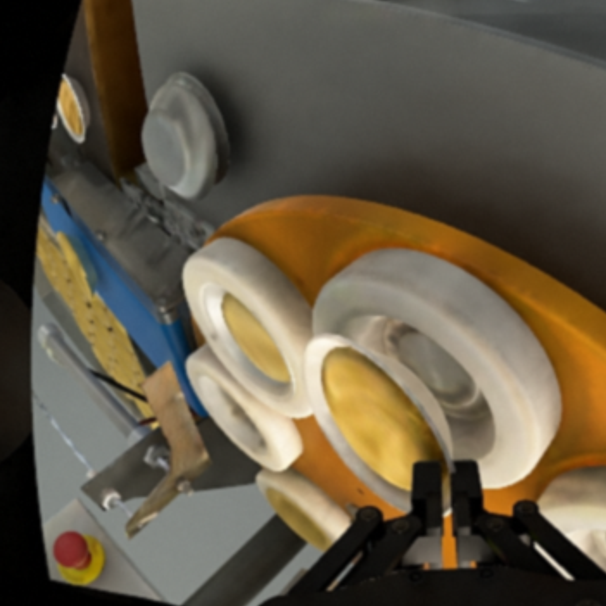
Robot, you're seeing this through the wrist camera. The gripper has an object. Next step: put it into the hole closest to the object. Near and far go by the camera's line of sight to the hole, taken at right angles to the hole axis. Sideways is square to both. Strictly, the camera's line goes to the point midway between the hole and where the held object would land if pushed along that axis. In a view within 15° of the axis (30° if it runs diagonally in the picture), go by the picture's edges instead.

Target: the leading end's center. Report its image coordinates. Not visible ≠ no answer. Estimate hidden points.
(400, 410)
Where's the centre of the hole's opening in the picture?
(413, 395)
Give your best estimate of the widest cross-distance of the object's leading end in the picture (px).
140
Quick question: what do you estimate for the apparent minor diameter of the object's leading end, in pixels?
67
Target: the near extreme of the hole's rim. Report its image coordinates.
(451, 355)
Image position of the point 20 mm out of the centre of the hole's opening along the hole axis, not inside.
(379, 429)
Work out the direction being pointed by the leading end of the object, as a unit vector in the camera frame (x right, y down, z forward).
[0.66, -0.39, 0.64]
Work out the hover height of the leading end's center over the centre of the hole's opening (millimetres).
12
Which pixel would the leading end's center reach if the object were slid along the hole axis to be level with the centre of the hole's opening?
(421, 389)
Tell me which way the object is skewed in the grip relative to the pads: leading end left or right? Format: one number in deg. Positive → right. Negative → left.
43
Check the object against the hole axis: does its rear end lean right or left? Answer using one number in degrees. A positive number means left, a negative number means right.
8
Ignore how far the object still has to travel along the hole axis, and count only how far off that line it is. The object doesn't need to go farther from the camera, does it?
Yes, it does.
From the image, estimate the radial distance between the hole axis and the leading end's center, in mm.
7
